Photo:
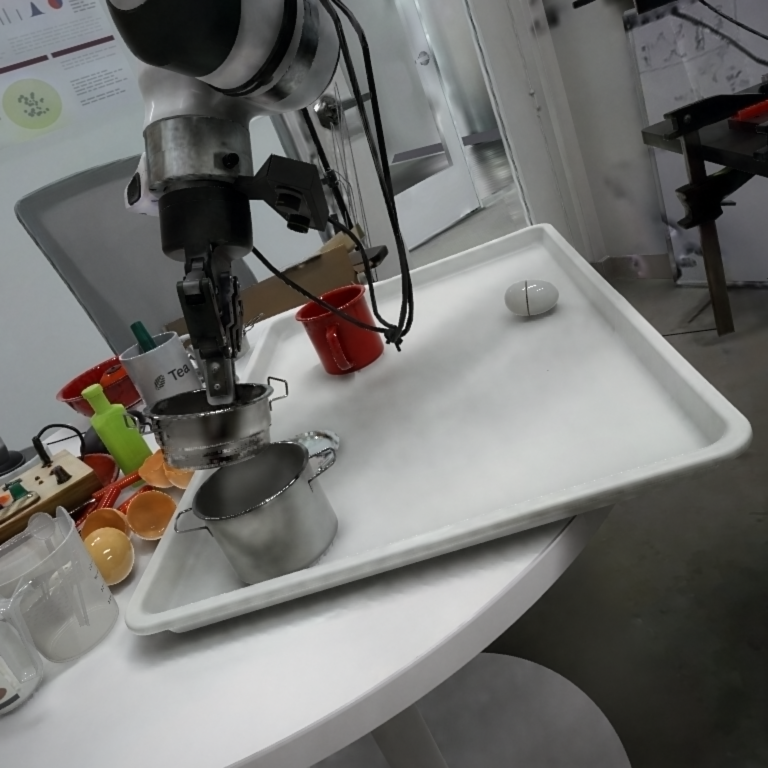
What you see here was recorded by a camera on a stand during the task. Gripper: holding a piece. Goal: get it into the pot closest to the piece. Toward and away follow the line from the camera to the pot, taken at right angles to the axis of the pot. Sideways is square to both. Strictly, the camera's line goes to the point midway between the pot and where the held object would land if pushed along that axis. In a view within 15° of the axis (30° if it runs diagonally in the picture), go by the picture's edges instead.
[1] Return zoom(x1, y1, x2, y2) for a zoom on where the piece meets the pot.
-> zoom(150, 330, 370, 550)
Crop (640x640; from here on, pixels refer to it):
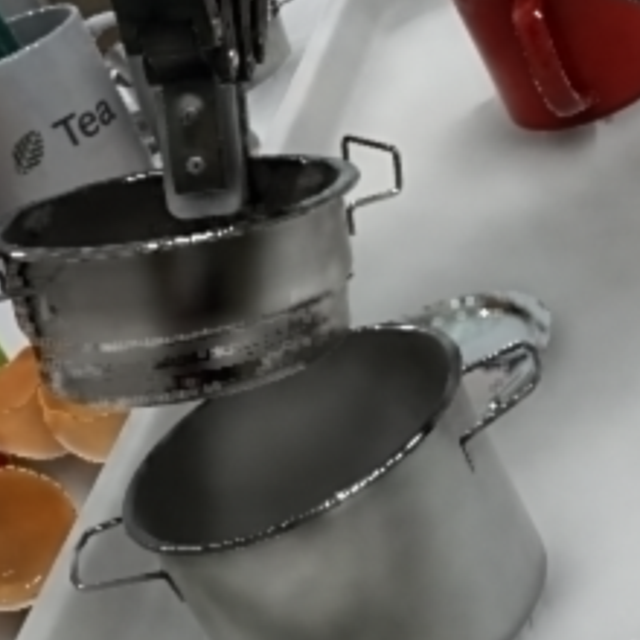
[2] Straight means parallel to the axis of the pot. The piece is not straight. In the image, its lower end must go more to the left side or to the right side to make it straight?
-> right
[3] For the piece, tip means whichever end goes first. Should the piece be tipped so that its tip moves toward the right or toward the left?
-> Its tip should move toward the right.
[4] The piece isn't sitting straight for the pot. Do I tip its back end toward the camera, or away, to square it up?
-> Toward
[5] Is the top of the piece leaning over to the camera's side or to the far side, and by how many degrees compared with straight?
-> To the far side, 6 degrees.
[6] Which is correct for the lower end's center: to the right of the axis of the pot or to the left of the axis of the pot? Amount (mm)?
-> left, 11.7 mm
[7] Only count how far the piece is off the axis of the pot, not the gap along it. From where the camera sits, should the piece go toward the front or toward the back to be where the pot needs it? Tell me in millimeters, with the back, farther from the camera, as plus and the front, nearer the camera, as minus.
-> -31.8 mm
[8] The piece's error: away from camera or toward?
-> Away from the camera.
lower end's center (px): (200, 358)
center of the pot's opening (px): (291, 429)
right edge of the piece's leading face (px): (346, 326)
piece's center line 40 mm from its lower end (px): (174, 216)
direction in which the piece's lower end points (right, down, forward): [0.12, 0.97, 0.21]
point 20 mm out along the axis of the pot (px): (257, 367)
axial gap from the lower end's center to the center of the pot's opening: 16.8 mm
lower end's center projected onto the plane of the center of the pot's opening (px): (228, 408)
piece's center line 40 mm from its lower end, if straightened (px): (131, 235)
